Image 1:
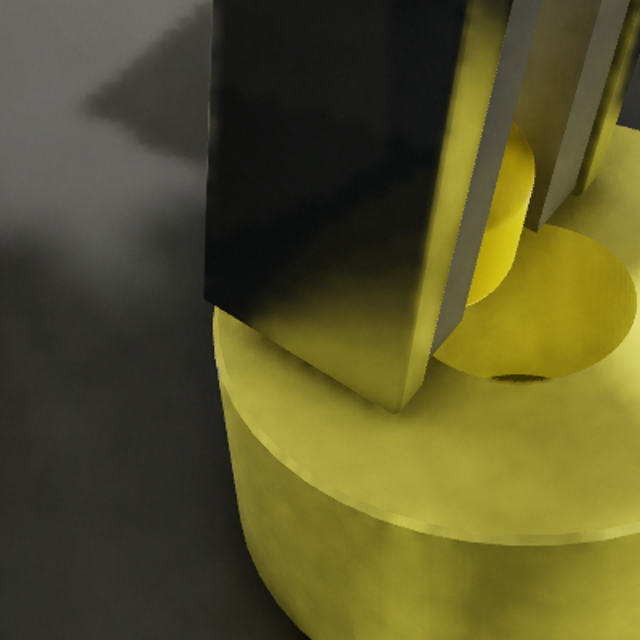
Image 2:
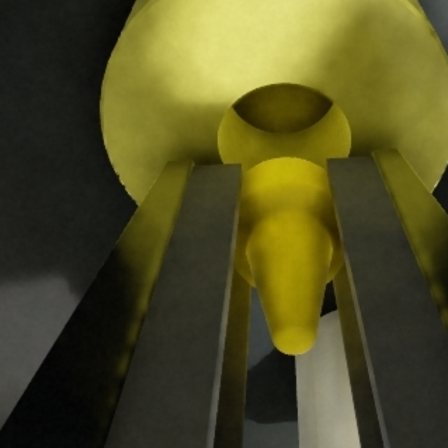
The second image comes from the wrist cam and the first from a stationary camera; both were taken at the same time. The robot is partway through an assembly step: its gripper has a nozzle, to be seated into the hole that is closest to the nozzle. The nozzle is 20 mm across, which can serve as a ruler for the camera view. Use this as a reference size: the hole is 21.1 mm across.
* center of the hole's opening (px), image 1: (518, 298)
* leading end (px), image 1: (407, 235)
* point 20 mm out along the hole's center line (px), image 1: (515, 122)
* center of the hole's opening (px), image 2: (285, 144)
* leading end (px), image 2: (287, 210)
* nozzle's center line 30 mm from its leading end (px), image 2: (293, 320)
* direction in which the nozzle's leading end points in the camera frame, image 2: [-0.09, -0.51, 0.85]
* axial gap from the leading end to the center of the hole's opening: 2.1 mm
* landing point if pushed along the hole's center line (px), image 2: (286, 202)
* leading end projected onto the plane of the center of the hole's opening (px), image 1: (408, 252)
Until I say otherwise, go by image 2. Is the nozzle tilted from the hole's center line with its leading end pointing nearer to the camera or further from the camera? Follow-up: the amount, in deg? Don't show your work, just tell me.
further, 12.2°
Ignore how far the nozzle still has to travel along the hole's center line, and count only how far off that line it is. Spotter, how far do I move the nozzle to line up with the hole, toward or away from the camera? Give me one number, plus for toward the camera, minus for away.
+11.8 mm
